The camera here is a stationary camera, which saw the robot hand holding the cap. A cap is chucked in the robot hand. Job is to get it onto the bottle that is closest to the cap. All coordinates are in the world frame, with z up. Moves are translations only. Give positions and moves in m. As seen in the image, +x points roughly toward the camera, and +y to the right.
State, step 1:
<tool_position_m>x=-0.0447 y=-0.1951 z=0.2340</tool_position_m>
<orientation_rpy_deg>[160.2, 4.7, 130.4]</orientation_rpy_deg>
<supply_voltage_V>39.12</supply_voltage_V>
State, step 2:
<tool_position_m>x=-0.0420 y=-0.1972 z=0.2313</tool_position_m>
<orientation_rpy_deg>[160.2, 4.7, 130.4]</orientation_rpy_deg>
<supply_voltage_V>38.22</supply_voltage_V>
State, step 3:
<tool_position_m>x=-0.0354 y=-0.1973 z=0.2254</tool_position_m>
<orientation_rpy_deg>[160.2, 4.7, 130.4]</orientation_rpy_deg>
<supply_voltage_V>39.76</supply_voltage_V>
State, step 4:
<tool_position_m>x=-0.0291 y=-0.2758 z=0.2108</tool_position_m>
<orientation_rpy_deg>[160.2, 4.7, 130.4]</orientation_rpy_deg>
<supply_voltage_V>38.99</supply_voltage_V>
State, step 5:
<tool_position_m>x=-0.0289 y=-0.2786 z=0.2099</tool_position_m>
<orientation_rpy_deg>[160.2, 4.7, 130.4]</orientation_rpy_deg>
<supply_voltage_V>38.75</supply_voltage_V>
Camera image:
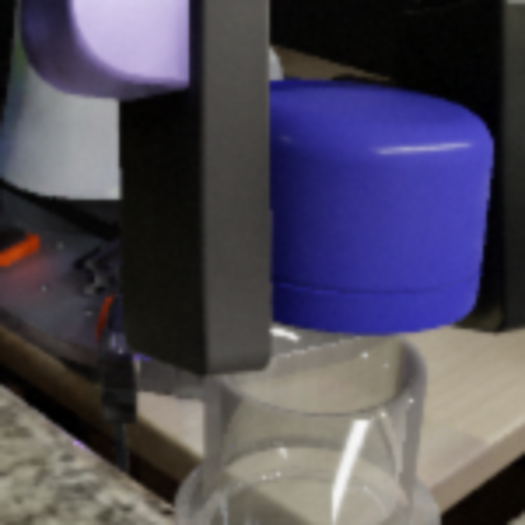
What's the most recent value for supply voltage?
38.75 V

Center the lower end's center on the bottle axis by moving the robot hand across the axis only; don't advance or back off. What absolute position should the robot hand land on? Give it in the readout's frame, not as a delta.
x=-0.0302 y=-0.2804 z=0.2099

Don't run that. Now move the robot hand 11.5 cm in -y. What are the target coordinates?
x=-0.0289 y=-0.3936 z=0.2099
